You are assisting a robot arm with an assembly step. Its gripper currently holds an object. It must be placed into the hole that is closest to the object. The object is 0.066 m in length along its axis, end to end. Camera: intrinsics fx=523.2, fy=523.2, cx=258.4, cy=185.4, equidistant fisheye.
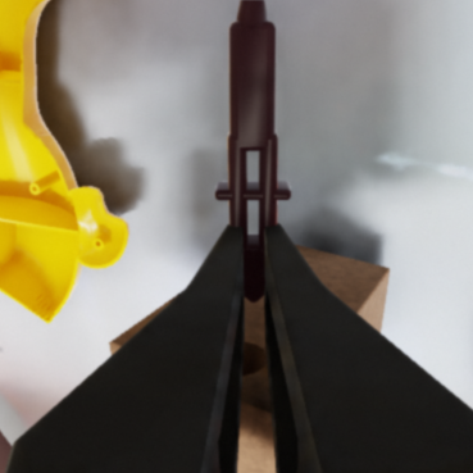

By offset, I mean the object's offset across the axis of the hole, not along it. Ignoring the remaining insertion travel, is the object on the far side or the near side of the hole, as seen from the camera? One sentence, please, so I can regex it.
It is on the far side.

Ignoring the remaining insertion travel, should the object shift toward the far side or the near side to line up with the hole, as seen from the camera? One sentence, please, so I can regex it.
It should shift toward the near side.

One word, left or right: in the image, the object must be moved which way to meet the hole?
left
